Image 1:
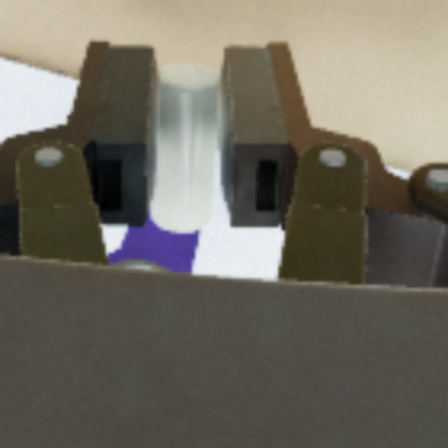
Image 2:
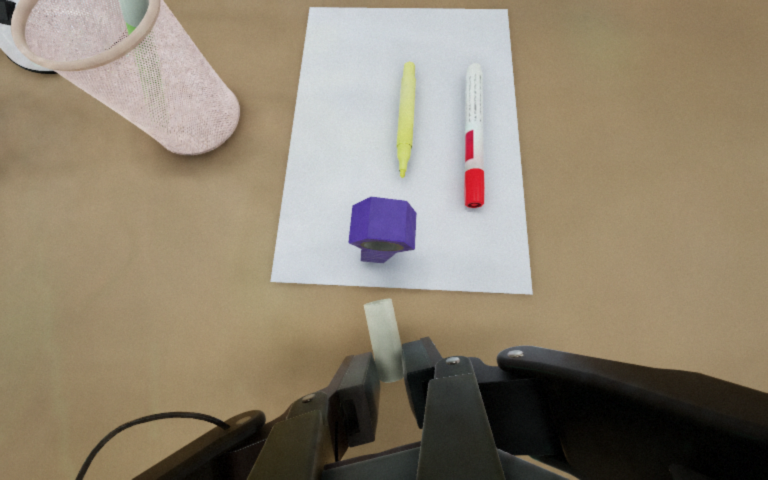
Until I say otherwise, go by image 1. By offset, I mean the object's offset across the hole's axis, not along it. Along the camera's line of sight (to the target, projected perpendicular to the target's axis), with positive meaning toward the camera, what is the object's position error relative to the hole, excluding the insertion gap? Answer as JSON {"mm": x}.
{"mm": 2.1}
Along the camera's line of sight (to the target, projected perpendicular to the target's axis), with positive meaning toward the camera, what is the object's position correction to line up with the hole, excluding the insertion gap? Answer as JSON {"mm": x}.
{"mm": -2.1}
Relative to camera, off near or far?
Near
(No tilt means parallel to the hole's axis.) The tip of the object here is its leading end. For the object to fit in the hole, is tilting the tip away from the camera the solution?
Yes
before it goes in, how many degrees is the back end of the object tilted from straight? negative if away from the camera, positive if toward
-3°
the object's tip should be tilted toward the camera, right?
no
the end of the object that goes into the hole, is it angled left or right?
right
